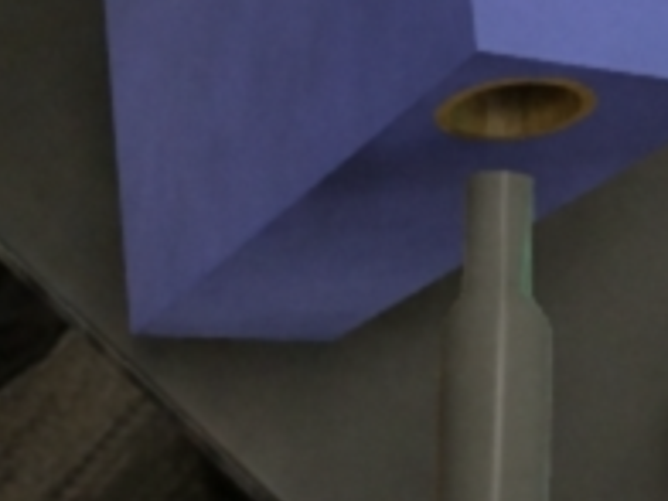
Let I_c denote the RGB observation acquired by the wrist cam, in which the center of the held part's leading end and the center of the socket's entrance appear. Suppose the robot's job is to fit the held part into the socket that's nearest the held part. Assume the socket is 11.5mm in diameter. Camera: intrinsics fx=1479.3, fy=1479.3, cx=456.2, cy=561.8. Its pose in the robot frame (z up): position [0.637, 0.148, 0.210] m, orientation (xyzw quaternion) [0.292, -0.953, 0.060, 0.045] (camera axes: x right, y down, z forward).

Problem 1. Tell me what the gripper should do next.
Tilt the held part's rear end 7 degrees right and 4 degrees closer to the camera, pivoting on its leading end. Move the held part 2.0 mm right and 3.8 mm closer to the camera. Then guide it straight in.
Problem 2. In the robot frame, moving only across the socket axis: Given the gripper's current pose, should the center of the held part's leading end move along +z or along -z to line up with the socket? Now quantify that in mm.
4.2 mm +z
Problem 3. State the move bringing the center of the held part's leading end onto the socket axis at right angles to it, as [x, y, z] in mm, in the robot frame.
[-1.0, -0.8, 4.2]
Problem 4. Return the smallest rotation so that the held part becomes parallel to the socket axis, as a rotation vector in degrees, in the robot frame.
[4, 4, 6]
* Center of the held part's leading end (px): (499, 179)
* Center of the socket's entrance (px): (515, 110)
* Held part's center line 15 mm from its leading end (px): (495, 349)
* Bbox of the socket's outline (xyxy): [448, 83, 582, 135]
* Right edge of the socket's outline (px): (582, 102)
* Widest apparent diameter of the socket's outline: 135 px
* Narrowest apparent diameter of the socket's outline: 50 px
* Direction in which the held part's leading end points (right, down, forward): [0.02, -1.00, -0.01]
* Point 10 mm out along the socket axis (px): (526, 223)
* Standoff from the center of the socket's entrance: 4.6 mm
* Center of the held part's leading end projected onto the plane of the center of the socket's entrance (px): (494, 129)
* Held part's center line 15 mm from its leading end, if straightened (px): (515, 346)
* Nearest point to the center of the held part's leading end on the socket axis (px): (520, 162)
